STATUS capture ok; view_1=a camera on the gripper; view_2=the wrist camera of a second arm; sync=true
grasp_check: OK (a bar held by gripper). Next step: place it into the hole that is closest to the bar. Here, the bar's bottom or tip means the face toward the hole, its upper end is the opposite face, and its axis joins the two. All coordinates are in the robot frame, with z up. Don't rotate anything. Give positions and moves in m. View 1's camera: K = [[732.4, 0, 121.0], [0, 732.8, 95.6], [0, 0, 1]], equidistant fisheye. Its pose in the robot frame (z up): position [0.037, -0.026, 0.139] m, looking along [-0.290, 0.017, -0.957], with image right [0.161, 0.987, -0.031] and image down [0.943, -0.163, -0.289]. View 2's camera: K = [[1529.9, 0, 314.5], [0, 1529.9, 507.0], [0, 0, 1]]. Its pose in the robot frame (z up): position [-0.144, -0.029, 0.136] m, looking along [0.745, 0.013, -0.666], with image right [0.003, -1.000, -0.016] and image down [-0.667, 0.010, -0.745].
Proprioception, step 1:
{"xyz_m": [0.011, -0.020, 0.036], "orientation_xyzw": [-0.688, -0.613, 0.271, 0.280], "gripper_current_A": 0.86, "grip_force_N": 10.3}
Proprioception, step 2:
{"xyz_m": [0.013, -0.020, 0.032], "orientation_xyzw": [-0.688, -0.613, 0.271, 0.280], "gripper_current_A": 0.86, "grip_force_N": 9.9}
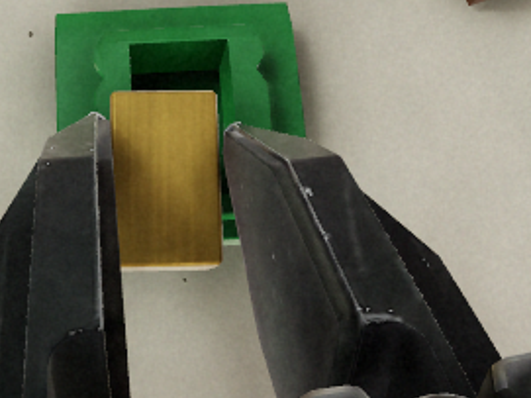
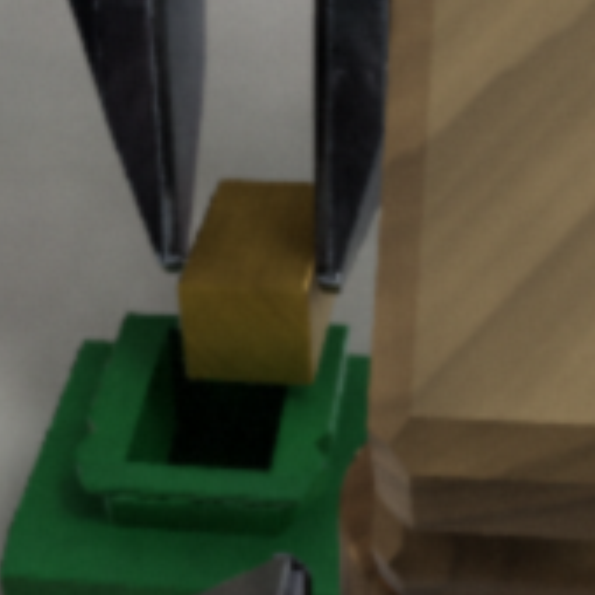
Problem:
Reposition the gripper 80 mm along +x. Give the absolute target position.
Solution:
[0.093, -0.020, 0.032]
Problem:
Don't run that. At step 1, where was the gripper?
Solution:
[0.011, -0.020, 0.036]
